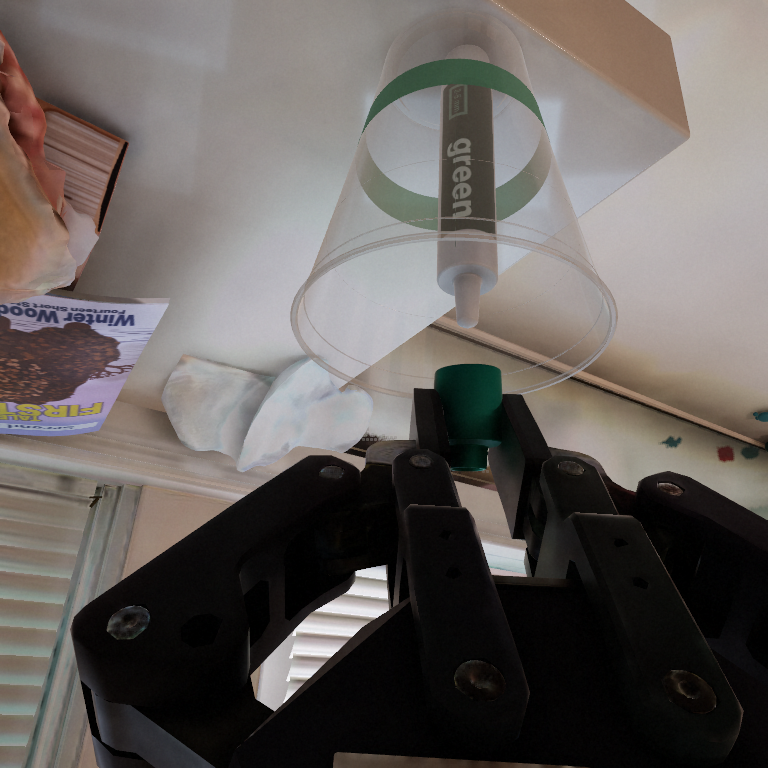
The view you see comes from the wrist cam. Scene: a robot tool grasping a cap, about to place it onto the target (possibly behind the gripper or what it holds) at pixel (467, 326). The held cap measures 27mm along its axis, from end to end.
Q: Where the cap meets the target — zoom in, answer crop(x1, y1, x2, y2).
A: crop(390, 280, 580, 470)
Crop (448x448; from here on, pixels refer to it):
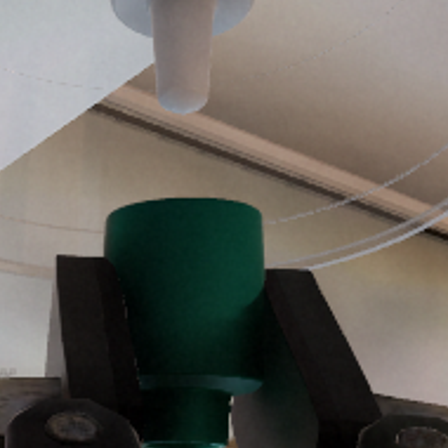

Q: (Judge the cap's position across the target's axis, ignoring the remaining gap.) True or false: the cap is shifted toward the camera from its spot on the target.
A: False

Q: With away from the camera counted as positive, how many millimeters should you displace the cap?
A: -2 mm

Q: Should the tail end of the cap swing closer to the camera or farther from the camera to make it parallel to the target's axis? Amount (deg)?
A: 11 degrees closer

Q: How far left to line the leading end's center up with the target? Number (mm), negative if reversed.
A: 0

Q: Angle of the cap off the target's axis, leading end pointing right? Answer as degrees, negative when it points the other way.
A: 1
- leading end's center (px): (183, 214)
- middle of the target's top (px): (182, 110)
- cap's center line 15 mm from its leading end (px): (181, 340)
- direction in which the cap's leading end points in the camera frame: [0.04, -0.97, 0.24]
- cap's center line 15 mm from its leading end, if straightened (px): (183, 332)
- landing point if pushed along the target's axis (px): (183, 118)
